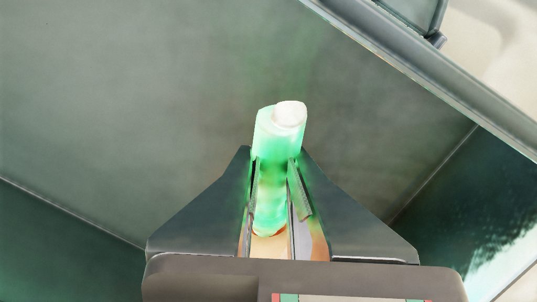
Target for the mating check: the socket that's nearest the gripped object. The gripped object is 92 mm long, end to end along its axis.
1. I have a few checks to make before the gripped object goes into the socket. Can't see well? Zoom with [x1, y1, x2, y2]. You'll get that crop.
[170, 80, 360, 270]
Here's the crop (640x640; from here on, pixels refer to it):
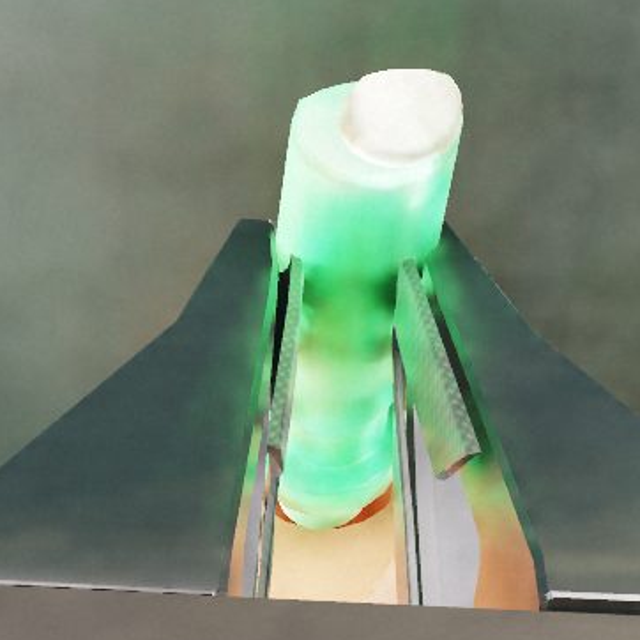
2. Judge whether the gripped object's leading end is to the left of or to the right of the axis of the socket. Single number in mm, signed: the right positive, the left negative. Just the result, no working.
-0.1
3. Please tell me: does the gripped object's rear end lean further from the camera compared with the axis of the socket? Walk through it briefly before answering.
If it were straight, the gripped object would be seen about 38° from end-on
It's seen about 22° from end-on
Its rear end leans 38 - 22 = 16° nearer to the camera, so its leading end points further from the camera
Answer: No
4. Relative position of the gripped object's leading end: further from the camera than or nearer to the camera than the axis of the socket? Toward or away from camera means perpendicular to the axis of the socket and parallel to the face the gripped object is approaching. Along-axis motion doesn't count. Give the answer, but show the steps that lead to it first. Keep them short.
Leading end at (323, 490), socket at (326, 471)
Gap along the axis ≈ 1.5 mm
Pushed straight in, it lands at (322, 497)
Its miss has a component of 26.2 px nearer to the camera
Scale that way ≈ 5.93 px/mm
Offset = 26.2 / 5.93 = 4.4 mm
Answer: Nearer
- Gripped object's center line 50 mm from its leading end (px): (348, 319)
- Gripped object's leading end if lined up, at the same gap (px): (327, 464)
